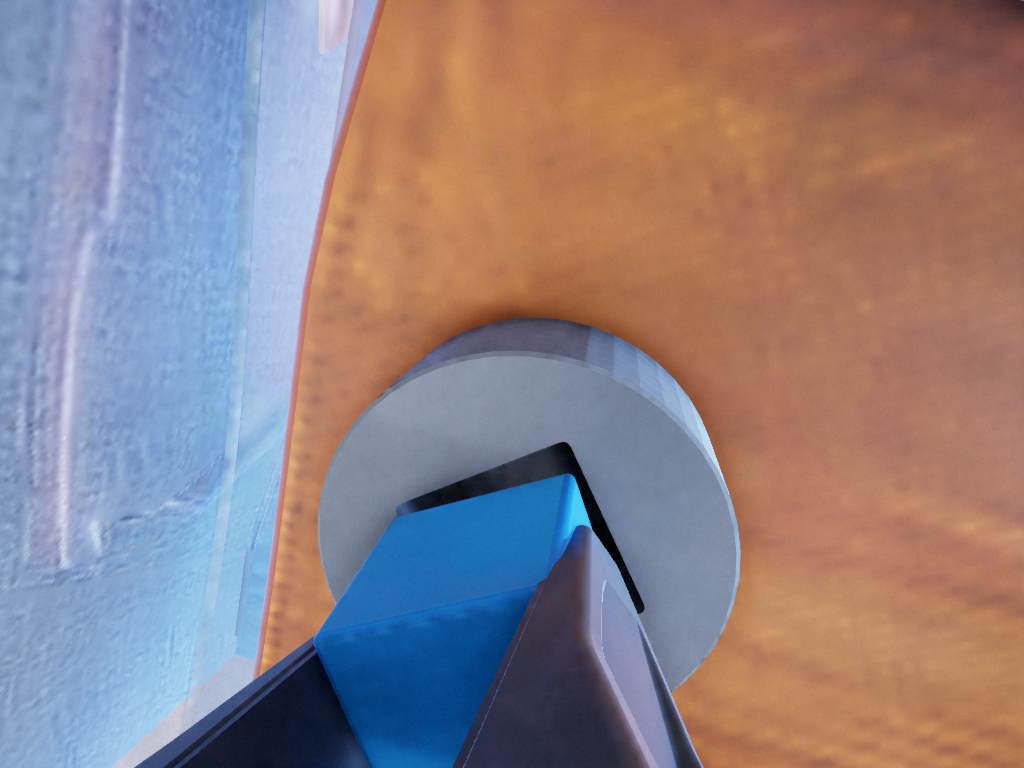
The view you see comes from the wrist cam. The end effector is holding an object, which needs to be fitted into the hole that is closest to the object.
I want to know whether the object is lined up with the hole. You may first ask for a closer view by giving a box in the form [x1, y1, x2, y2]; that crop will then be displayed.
[300, 330, 720, 750]
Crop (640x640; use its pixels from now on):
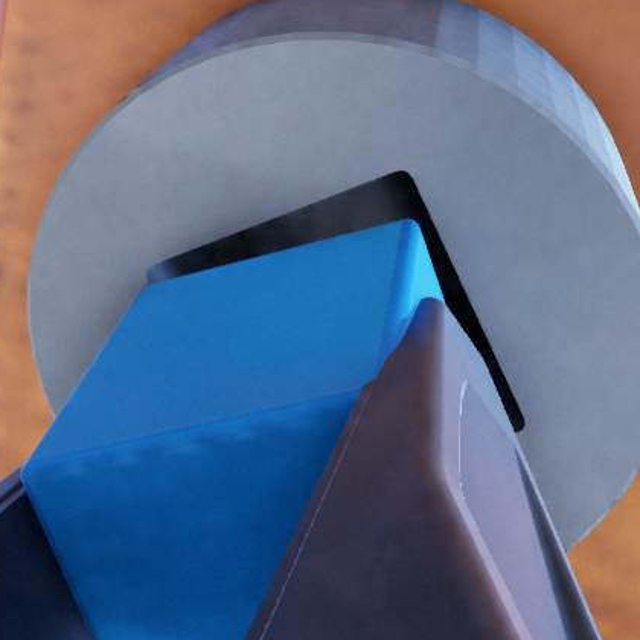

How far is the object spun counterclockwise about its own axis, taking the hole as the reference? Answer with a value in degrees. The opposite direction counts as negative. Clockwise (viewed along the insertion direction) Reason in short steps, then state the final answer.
Across its leading end, its midline runs from (190, 411) to (462, 350)
Matched to the hole, that would run from (196, 424) to (457, 336)
So it's rolled about 6° clockwise
Answer: -6

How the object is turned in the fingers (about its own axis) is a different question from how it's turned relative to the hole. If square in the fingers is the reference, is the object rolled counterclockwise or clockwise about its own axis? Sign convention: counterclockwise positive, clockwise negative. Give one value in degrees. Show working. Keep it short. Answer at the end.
Across its leading end, its midline runs from (190, 411) to (462, 350)
Square in the fingers, that would run from (195, 422) to (458, 338)
So it's rolled about 5° clockwise
Answer: -5

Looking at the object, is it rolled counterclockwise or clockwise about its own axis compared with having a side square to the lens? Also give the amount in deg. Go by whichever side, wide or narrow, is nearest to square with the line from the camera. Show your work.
Across its leading end, its midline runs from (190, 411) to (462, 350)
Square to the camera, that would run from (184, 342) to (463, 422)
So it's rolled about 32° counterclockwise
Answer: Counterclockwise, 32°

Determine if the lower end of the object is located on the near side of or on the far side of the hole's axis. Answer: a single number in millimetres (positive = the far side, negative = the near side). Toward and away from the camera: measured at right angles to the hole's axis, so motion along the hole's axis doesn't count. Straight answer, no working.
2.3

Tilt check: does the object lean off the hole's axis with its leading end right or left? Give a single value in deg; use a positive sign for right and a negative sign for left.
0

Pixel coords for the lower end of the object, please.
(322, 382)

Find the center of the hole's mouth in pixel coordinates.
(334, 349)

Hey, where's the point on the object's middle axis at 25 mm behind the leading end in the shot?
(274, 562)

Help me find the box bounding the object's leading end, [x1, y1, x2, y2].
[138, 212, 506, 531]

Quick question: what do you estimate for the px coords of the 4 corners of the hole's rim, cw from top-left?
(140, 269), (407, 166), (530, 430), (269, 510)

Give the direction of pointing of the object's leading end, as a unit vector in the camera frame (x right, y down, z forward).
[0.15, -0.28, 0.95]

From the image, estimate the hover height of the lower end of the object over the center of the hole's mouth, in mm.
2.6 mm

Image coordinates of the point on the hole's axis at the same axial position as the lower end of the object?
(330, 363)

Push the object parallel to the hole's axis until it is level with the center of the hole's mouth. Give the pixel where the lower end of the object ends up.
(326, 368)
